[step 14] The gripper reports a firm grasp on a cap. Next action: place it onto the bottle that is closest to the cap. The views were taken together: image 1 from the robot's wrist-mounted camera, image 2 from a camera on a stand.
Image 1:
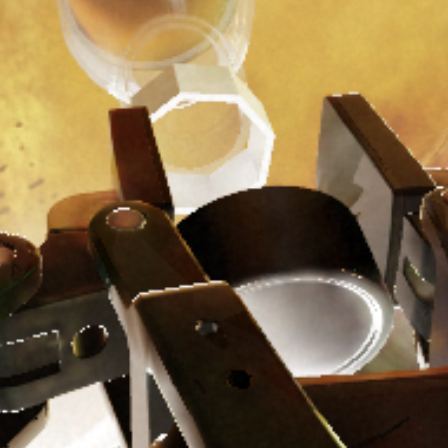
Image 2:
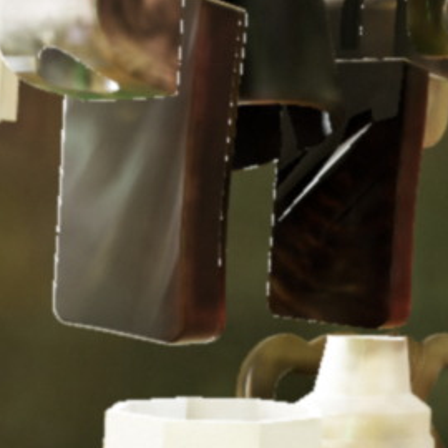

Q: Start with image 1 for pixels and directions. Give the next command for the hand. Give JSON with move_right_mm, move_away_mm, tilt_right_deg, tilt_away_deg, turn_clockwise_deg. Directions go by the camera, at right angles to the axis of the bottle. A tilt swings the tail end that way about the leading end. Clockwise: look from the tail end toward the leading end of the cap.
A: {"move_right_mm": -4.7, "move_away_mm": 0.4, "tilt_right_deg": 1, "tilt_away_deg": -15, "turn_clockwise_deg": 0}
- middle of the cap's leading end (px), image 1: [256, 255]
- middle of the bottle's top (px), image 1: [201, 155]
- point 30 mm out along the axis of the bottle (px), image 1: [224, 243]
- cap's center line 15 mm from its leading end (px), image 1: [277, 330]
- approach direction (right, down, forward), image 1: [-0.02, -0.46, 0.89]
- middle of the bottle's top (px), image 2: [218, 409]
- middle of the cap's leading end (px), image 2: [218, 144]
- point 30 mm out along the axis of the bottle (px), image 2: [229, 191]
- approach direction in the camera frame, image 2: [-0.04, 1.00, -0.05]
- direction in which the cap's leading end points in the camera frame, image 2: [0.20, 0.97, -0.13]
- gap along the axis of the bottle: 35.9 mm
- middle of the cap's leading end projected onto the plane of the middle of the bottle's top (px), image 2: [205, 412]
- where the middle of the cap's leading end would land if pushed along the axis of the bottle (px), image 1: [223, 148]

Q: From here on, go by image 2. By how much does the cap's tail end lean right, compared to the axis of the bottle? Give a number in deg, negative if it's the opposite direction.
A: -12.8

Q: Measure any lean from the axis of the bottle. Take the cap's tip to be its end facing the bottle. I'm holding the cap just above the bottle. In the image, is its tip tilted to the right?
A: Yes

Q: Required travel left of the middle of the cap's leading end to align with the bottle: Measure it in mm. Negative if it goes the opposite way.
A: -1.7
